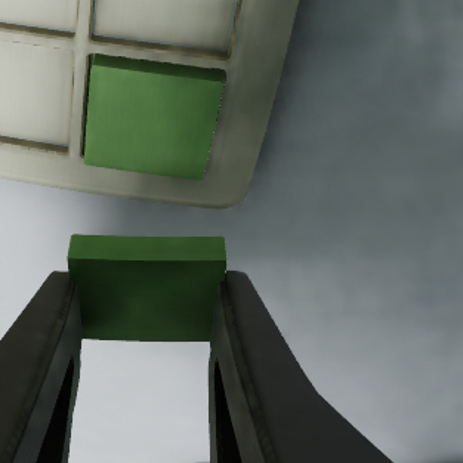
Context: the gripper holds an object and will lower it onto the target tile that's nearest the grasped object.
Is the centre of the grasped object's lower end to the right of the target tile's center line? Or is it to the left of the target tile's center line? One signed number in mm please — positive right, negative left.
3

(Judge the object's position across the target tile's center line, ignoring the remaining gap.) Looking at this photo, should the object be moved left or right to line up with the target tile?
It should be moved left.

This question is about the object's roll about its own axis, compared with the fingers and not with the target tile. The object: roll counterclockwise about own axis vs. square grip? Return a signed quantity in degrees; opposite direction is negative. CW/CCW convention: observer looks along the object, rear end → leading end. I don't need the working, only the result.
1

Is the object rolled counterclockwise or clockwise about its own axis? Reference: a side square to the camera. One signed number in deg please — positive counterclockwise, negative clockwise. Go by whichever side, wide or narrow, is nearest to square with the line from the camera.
1

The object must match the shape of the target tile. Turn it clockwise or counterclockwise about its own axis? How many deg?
clockwise, 6 degrees

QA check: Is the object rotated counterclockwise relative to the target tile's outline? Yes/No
Yes

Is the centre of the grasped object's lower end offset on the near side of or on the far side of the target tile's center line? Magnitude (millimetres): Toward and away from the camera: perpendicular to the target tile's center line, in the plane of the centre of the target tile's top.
far side, 14 mm

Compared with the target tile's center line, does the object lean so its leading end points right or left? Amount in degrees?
left, 3 degrees

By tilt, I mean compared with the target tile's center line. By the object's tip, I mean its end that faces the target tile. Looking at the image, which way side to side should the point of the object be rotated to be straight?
Right
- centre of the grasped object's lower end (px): (147, 281)
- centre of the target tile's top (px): (150, 127)
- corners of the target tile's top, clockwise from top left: (89, 64), (225, 81), (203, 181), (82, 165)
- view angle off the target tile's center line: 38 degrees
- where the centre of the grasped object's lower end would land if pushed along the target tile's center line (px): (157, 181)
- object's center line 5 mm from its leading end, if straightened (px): (145, 303)
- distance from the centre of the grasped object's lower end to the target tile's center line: 15 mm
